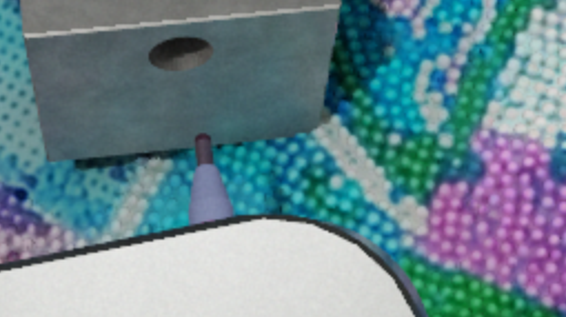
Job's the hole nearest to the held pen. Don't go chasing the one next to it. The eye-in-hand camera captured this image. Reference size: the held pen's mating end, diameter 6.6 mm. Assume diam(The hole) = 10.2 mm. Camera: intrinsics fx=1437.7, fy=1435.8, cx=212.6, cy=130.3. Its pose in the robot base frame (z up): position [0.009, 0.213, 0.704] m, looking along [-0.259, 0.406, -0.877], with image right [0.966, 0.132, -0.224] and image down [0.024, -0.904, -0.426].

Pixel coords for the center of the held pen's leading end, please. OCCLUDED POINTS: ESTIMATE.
(202, 136)
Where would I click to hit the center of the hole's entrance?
(181, 54)
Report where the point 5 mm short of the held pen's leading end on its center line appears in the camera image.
(205, 165)
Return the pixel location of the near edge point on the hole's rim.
(178, 37)
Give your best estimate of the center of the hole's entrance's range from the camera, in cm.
22.4 cm
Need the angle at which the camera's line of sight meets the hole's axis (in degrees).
59 degrees
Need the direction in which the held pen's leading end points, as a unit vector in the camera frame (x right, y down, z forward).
[-0.10, -0.83, 0.55]
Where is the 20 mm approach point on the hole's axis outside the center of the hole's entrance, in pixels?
(196, 168)
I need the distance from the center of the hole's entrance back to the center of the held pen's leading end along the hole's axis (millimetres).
15.1 mm
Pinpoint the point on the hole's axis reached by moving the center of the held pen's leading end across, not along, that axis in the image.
(192, 139)
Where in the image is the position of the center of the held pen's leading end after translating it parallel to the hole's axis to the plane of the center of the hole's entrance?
(190, 51)
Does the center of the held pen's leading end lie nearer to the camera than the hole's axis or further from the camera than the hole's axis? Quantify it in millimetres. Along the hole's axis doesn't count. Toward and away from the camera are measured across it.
nearer, 0.4 mm
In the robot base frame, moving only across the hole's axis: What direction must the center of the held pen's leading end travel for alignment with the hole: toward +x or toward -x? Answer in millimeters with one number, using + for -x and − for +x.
1.5
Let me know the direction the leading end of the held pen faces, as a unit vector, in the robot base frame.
[-0.26, 0.96, -0.10]
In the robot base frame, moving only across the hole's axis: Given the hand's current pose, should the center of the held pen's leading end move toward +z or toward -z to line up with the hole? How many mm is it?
-z, 0.1 mm
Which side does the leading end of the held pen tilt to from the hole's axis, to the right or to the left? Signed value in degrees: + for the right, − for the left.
1
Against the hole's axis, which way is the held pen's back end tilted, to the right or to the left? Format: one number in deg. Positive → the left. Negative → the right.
1
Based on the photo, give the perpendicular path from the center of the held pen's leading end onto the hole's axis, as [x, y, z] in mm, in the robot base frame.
[-1.5, -0.4, -0.1]
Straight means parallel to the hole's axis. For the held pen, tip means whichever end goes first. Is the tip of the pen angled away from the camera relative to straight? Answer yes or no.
yes
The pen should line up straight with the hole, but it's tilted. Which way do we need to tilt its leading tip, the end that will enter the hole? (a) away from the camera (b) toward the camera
b
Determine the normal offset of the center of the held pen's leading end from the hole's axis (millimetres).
1.6 mm
